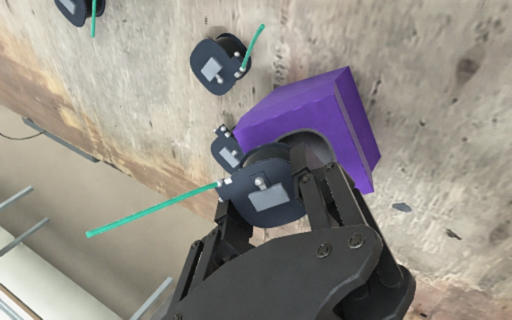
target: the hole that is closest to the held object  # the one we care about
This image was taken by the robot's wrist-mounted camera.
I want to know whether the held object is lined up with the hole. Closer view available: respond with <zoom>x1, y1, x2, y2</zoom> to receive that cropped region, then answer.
<zoom>180, 70, 400, 290</zoom>
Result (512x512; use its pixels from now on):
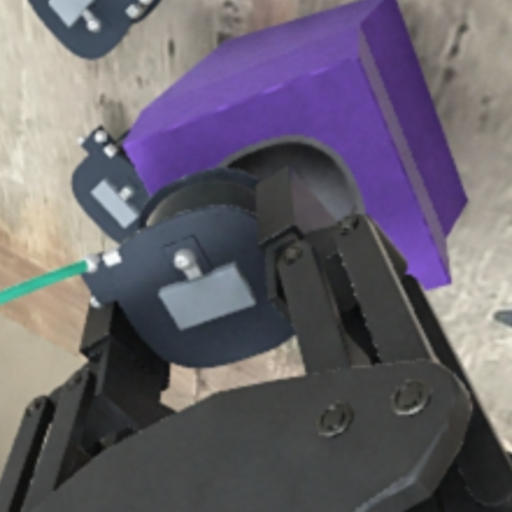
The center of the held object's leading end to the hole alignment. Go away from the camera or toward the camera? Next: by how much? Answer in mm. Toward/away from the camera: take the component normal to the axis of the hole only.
2.2 mm away
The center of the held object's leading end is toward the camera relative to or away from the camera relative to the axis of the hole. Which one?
Toward
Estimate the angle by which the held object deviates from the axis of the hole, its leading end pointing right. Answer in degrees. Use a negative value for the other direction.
-4
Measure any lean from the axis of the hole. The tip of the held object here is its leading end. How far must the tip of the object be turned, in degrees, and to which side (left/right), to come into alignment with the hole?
4 degrees, right
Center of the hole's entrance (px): (284,207)
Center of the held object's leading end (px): (216,235)
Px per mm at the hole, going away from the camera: 3.7
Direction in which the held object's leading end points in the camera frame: [0.12, -0.49, 0.86]
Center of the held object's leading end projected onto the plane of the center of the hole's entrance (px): (230,186)
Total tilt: 5°
